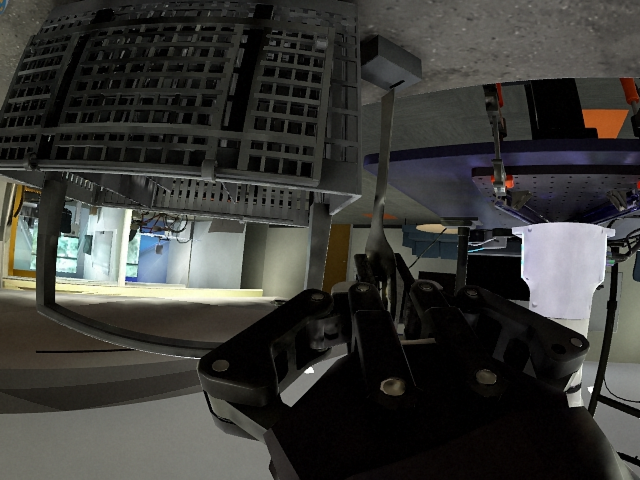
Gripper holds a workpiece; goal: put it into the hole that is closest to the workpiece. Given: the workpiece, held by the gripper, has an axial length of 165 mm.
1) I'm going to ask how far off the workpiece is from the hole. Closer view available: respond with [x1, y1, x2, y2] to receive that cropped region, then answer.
[340, 40, 460, 160]
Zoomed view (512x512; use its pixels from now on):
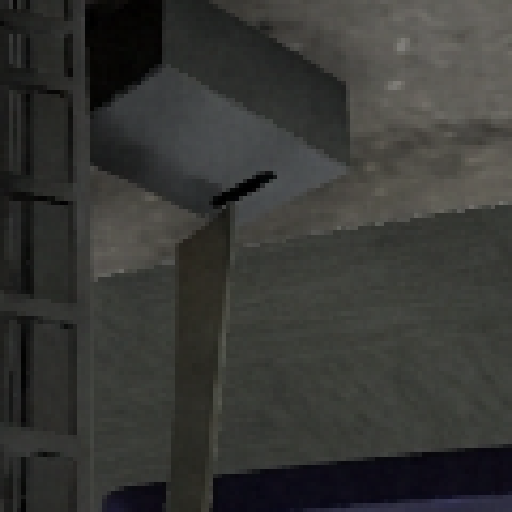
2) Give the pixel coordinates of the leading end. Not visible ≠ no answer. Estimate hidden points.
[206, 225]
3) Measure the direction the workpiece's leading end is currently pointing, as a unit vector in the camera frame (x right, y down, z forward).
[0.14, -0.92, 0.37]
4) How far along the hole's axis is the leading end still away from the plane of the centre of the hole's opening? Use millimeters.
3.9 mm
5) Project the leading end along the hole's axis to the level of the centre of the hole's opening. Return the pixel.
[206, 207]
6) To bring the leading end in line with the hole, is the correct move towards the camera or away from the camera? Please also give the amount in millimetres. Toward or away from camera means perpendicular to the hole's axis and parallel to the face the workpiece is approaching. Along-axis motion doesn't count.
6.0 mm towards
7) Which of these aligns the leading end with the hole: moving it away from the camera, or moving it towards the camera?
Towards
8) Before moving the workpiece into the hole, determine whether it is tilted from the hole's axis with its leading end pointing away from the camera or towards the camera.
Away
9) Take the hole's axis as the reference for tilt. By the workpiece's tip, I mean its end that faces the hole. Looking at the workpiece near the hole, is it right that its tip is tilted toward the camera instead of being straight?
No
